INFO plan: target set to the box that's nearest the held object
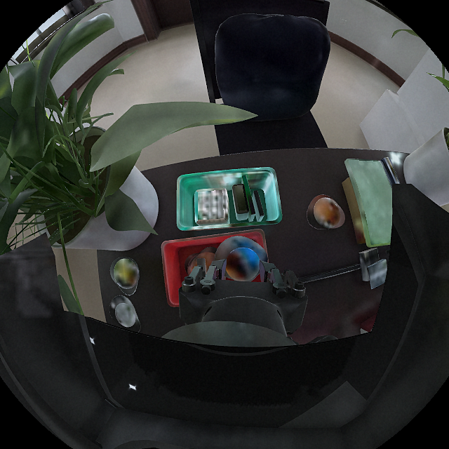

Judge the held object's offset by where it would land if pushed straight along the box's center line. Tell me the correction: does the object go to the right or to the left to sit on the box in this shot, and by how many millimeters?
To the left, 36 millimeters
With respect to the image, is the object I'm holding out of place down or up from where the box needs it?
up
